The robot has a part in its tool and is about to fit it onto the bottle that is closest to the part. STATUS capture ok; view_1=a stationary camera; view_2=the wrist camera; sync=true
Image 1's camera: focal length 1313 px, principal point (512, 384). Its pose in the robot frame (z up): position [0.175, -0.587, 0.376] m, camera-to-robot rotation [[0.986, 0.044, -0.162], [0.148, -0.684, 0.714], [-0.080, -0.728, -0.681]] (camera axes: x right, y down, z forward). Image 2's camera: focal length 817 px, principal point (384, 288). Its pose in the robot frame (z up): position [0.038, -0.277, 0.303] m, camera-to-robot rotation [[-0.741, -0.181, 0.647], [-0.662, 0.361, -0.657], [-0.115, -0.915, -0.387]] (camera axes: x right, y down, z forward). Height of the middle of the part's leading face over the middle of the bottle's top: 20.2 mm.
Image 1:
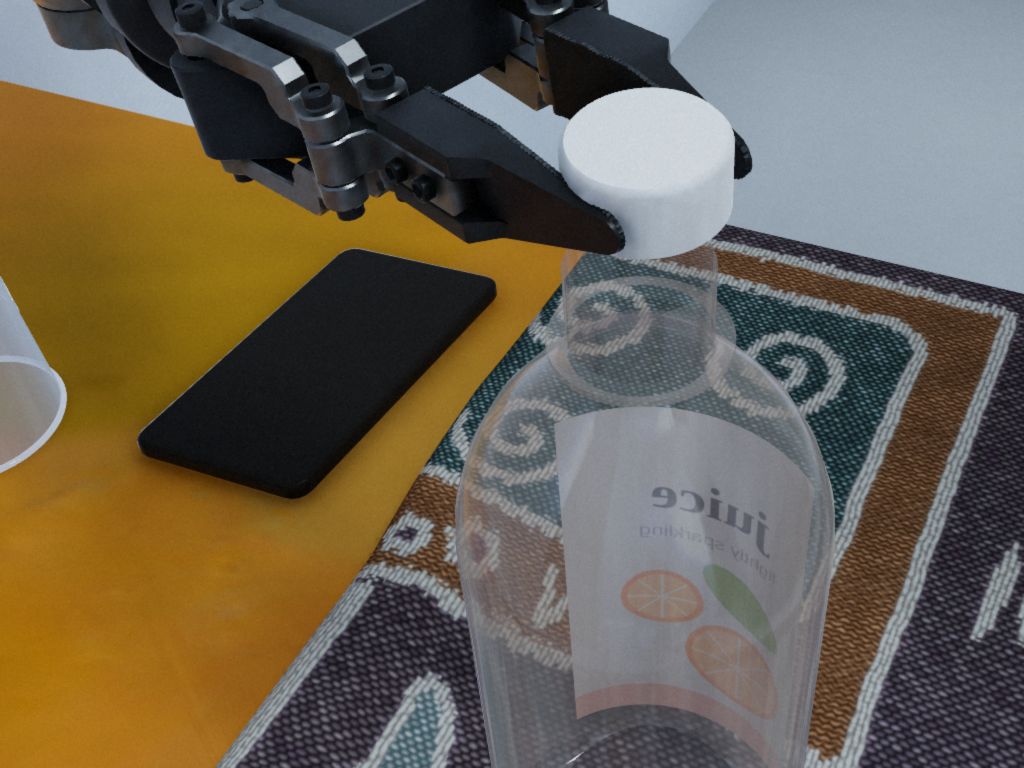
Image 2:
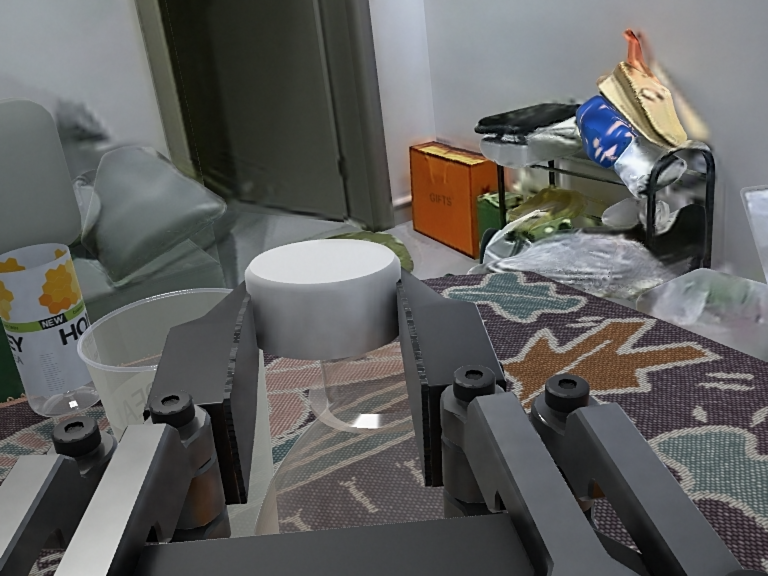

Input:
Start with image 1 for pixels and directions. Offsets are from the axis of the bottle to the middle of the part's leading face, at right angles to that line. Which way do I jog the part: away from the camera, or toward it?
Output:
toward
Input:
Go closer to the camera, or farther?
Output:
Closer.
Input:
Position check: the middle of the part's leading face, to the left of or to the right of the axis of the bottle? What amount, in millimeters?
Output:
2.0 mm right
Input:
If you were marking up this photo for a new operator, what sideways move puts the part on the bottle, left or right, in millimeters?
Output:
Left, 2.0 mm
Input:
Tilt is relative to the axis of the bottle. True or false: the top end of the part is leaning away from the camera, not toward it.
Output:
False
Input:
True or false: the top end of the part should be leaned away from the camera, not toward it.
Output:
True
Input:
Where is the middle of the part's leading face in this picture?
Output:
(647, 201)
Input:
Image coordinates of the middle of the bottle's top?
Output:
(638, 331)
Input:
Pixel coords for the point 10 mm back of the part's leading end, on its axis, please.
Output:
(645, 160)
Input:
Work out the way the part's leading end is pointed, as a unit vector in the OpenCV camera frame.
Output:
[0.10, 0.67, 0.74]
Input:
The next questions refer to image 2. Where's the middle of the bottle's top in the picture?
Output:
(386, 381)
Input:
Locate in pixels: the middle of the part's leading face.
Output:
(327, 328)
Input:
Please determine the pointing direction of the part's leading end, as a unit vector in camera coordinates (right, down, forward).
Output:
[0.05, 0.94, 0.34]
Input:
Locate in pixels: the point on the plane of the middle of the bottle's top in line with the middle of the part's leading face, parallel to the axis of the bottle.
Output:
(340, 409)
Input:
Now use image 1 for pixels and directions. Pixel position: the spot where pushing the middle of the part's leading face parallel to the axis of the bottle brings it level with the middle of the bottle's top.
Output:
(648, 284)
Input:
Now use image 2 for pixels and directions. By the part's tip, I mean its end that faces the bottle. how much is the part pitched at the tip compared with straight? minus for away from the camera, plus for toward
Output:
+3°
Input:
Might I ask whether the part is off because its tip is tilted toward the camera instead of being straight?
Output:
Yes
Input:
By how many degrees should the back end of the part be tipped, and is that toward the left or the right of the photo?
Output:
4°, toward the left.
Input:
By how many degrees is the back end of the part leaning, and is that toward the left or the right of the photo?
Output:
4°, toward the right.
